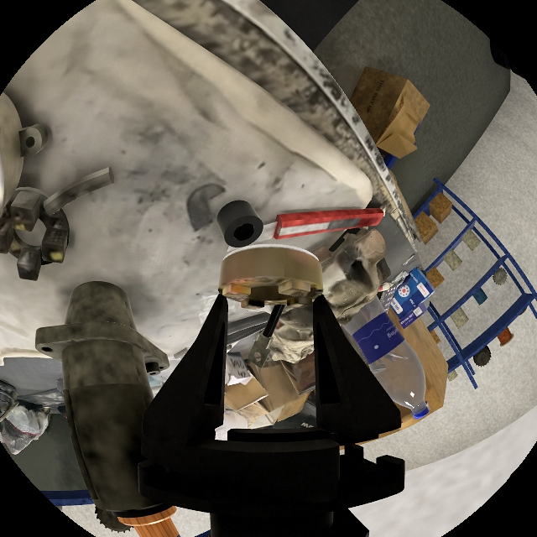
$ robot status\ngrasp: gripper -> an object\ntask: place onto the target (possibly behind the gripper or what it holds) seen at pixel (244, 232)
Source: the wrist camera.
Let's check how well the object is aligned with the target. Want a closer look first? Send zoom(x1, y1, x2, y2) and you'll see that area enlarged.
zoom(170, 190, 390, 410)
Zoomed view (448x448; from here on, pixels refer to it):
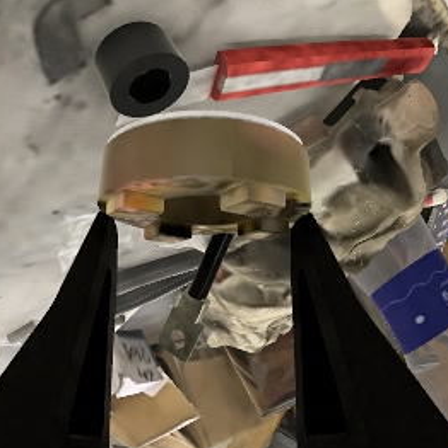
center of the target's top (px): (150, 86)
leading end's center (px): (205, 157)
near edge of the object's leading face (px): (174, 111)
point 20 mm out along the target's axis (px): (176, 133)
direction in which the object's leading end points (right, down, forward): [0.01, -0.93, 0.38]
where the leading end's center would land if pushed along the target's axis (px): (161, 82)
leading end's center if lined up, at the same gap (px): (192, 162)
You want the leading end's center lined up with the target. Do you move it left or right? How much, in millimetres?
left, 4 mm
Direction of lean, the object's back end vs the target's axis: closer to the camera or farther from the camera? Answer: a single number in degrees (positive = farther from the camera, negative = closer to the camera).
6
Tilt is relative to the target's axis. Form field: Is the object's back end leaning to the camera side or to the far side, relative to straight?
The back end leans 6° to the far side.
